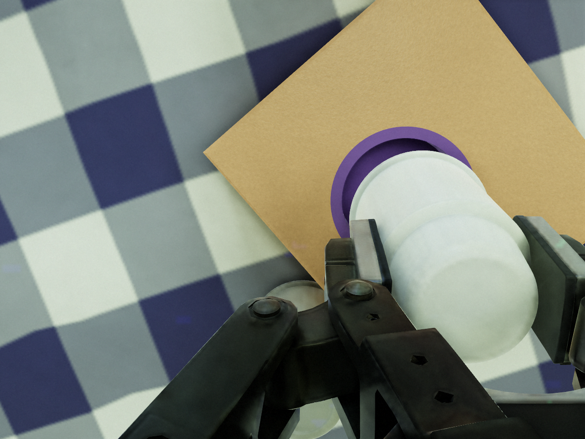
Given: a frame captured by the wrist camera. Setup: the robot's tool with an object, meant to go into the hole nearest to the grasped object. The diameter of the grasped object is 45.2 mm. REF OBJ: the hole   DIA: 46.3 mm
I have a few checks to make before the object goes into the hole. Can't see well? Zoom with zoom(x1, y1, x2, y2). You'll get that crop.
zoom(290, 110, 560, 380)
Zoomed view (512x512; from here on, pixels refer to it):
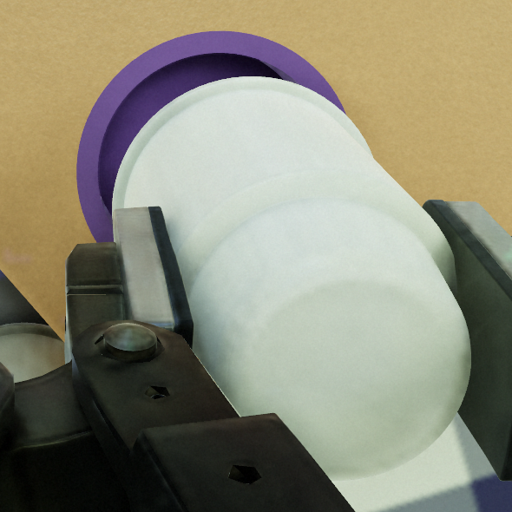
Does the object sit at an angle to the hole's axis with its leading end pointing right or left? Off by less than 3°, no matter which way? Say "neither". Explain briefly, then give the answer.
Leading end at (243, 205)
50 mm back along its center line: (309, 312)
If it were straight, that would be at (309, 281)
The difference has a component of 1.6 px right
At about 7.7 px/mm, that's 1.6 / 7.7 = 0.2 mm
Its back end leans asin(0.2 / 50) = 0° that way
So: neither
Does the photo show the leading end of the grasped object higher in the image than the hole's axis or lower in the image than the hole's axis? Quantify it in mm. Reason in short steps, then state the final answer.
Leading end at (243, 205), hole at (215, 171)
Gap along the axis ≈ 31.0 mm
Pushed straight in, it lands at (216, 173)
Its miss has a component of 2.9 px down in the image
Scale that way ≈ 4.99 px/mm
Offset = 2.9 / 4.99 = 0.6 mm
So: 0.6 mm lower
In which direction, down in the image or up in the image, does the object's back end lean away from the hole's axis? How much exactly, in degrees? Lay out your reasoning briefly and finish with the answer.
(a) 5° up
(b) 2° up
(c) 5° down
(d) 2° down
Leading end at (243, 205)
50 mm back along its center line: (309, 312)
If it were straight, that would be at (309, 281)
The difference has a component of 31.7 px down in the image
At about 7.39 px/mm, that's 31.7 / 7.39 = 4.3 mm
Its back end leans asin(4.3 / 50) = 5° that way, so its leading end points up in the image
So: c
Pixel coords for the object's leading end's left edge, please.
(111, 204)
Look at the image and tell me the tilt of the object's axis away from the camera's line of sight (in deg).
19
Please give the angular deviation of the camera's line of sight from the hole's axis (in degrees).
13
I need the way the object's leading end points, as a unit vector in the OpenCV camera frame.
[0.02, -0.28, 0.96]
